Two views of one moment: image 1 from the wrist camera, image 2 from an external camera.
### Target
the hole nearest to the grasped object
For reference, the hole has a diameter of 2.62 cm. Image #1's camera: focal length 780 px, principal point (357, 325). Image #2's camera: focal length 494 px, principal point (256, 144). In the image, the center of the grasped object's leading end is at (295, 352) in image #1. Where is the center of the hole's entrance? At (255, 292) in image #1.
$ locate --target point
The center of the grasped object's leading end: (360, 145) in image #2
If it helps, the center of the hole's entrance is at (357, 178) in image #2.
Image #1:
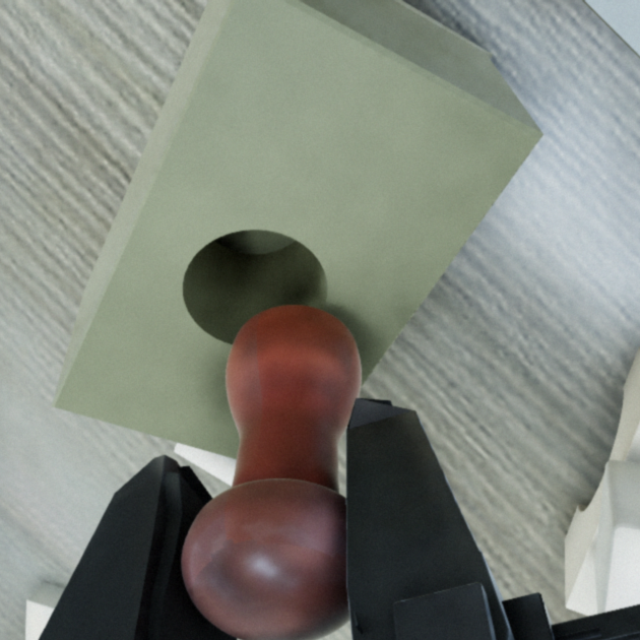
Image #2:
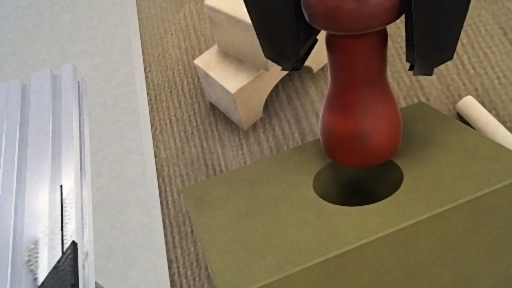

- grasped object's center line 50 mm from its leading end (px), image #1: (279, 579)
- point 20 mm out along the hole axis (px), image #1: (257, 362)
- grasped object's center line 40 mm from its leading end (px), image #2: (355, 23)
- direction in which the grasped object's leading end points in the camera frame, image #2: [0.15, 0.83, 0.54]
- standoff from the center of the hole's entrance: 2.3 mm
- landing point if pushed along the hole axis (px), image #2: (361, 151)
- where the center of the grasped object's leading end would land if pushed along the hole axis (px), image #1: (295, 345)
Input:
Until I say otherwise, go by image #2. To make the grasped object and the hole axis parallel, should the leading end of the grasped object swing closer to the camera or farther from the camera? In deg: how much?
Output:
closer, 3.5°
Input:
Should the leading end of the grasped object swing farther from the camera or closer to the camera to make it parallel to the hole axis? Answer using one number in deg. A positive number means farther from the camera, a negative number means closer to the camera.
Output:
-3.5
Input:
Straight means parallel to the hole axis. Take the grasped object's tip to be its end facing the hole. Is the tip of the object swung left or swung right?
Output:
It's swung left.
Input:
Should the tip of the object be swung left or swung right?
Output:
It should be swung right.
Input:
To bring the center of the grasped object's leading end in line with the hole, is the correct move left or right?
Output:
left
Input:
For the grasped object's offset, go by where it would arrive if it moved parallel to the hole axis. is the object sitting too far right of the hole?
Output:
yes
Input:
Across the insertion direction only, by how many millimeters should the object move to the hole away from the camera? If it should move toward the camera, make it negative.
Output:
-14.5 mm
